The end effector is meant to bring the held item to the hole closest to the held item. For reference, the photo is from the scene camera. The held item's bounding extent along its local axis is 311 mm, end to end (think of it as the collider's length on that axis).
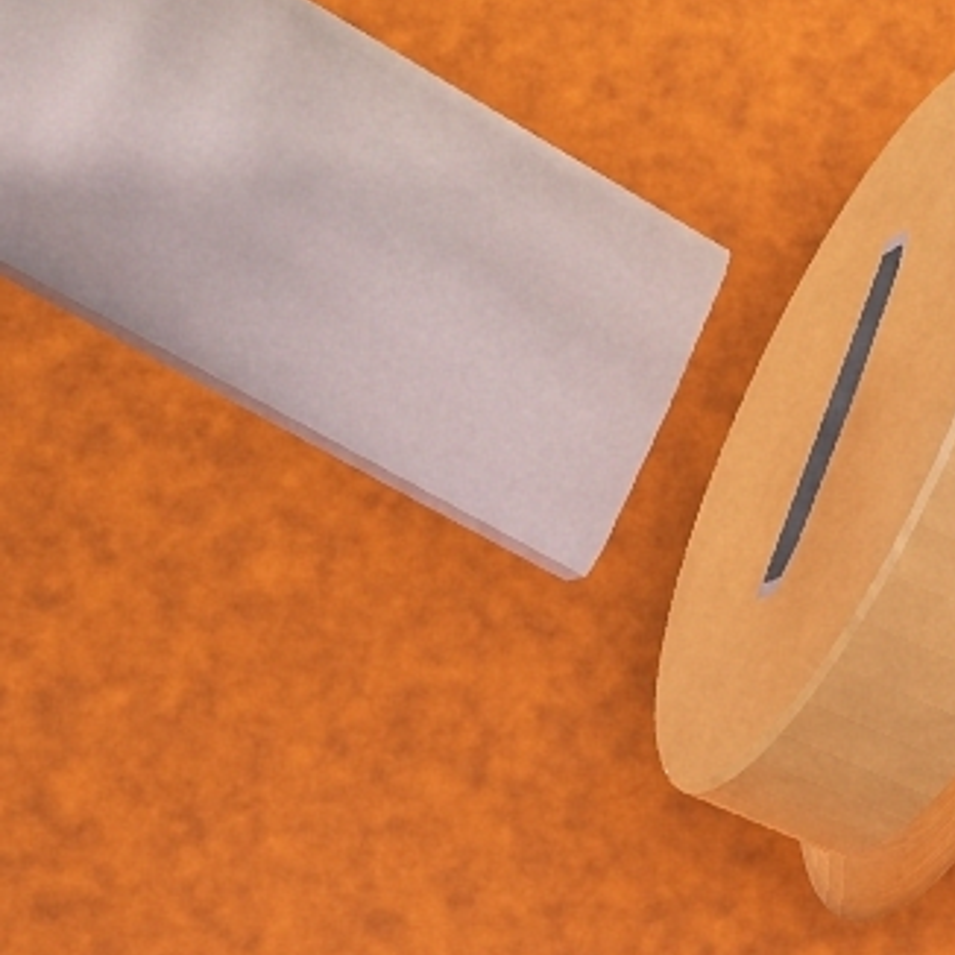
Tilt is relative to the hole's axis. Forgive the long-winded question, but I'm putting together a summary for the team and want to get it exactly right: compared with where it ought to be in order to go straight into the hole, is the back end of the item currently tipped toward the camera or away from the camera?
Toward

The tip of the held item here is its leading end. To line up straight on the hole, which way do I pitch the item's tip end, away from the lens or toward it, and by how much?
Toward the lens, 7.2°

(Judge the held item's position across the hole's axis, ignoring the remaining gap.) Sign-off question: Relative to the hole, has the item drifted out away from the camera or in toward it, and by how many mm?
In toward the camera, 10.0 mm

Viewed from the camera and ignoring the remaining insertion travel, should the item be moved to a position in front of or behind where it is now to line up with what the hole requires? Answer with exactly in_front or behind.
behind

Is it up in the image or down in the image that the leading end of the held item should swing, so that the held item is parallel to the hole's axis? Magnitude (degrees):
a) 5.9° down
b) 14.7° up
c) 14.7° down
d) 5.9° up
d

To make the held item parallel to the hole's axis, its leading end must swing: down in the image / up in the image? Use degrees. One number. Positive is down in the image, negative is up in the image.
-5.9

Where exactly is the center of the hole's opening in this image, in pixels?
(837, 410)

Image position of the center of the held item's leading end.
(655, 414)

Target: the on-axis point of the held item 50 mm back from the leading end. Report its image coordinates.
(80, 79)

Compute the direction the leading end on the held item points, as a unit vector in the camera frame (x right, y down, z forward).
[0.77, 0.49, 0.41]

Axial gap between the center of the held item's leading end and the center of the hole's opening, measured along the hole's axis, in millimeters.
15.5 mm

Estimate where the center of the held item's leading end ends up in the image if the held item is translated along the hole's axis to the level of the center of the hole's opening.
(834, 494)

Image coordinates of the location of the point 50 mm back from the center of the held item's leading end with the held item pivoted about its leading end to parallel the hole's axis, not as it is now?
(37, 138)
